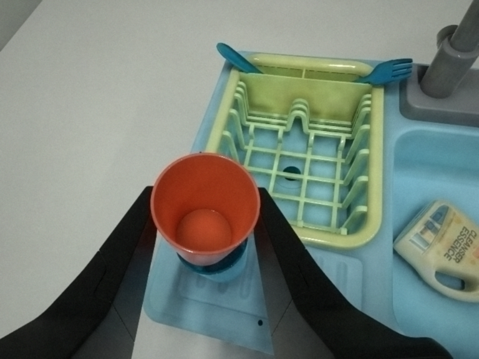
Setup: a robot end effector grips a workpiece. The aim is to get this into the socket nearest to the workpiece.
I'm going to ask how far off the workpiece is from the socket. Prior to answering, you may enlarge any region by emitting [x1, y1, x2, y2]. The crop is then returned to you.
[130, 170, 300, 340]
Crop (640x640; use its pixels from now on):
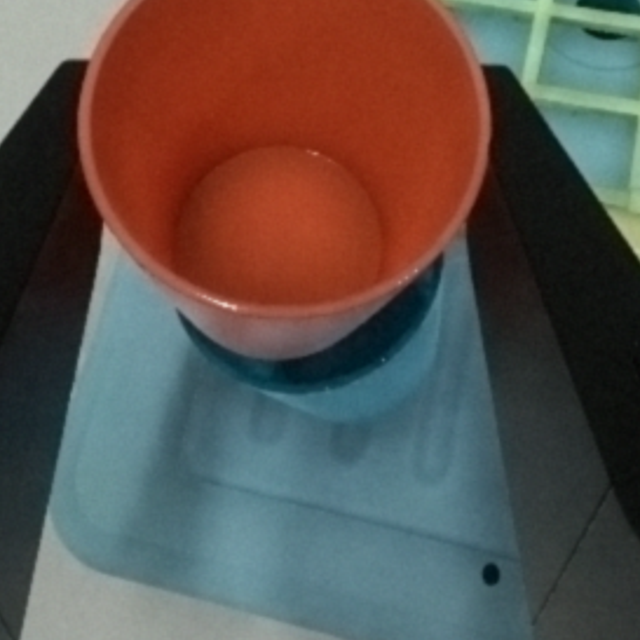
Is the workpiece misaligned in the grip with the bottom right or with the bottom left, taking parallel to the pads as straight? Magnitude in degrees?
left, 1°
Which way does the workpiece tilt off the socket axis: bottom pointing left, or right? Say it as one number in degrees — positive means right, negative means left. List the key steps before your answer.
Bottom at (279, 248)
50 mm back along its center line: (288, 121)
If it were straight, that would be at (180, 97)
The difference has a component of 107.0 px right
At about 9.62 px/mm, that's 107.0 / 9.62 = 11.1 mm
Its upper end leans asin(11.1 / 50) = 13° that way, so its bottom points left
So: -13
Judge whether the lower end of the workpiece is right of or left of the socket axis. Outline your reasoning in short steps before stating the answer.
Bottom at (279, 248), socket at (305, 250)
Gap along the axis ≈ 7.5 mm
Pushed straight in, it lands at (289, 264)
Its miss has a component of 15.0 px left
Scale that way ≈ 6.74 px/mm
Offset = 15.0 / 6.74 = 2.2 mm
So: left
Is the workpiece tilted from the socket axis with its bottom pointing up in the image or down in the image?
up
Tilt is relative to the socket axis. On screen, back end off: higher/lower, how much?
Lower, 3°
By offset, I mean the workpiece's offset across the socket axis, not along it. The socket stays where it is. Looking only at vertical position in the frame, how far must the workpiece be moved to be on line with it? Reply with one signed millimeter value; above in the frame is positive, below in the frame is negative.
+2.1 mm
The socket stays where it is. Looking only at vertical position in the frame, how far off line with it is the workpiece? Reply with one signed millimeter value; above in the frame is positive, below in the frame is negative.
-2.1 mm
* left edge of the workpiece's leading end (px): (167, 245)
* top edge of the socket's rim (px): (310, 129)
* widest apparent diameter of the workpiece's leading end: 222 px
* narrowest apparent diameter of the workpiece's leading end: 215 px
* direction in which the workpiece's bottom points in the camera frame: [-0.12, 0.42, 0.90]
